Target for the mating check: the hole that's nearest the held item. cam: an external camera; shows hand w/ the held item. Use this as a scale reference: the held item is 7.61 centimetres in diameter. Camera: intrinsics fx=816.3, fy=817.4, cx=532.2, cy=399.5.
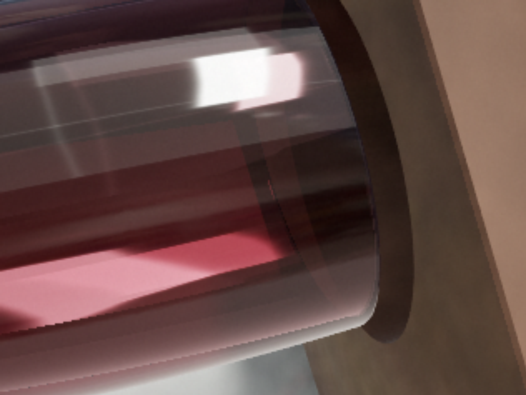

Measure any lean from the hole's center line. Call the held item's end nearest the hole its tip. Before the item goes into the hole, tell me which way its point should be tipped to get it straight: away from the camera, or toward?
Toward
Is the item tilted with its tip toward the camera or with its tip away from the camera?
It's tilted 2° with its tip away from the camera.
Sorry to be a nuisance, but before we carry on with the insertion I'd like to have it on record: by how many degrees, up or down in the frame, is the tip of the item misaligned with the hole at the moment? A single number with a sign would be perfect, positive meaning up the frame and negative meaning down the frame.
+2°
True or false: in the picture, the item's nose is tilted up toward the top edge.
True
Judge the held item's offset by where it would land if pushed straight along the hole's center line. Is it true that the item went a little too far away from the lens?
Yes
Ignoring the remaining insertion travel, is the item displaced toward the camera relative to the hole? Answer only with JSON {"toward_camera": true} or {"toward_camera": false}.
{"toward_camera": false}
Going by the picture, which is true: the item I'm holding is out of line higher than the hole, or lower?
higher
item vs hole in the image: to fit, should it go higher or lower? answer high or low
low
